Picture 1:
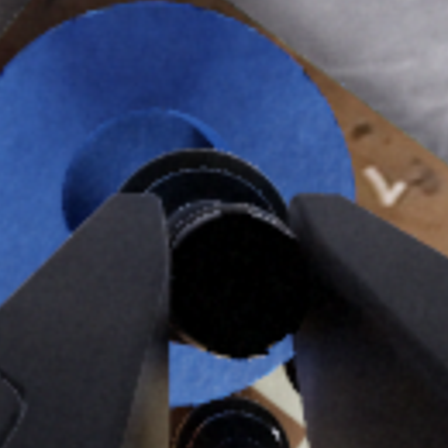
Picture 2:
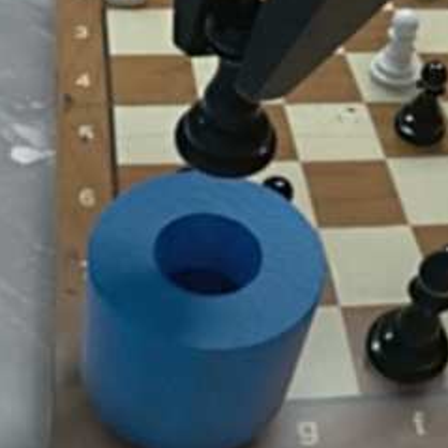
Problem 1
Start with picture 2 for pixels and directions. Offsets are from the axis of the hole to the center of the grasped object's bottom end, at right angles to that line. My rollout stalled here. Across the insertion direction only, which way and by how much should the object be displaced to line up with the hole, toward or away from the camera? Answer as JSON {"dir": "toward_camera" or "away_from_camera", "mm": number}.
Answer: {"dir": "toward_camera", "mm": 3.0}
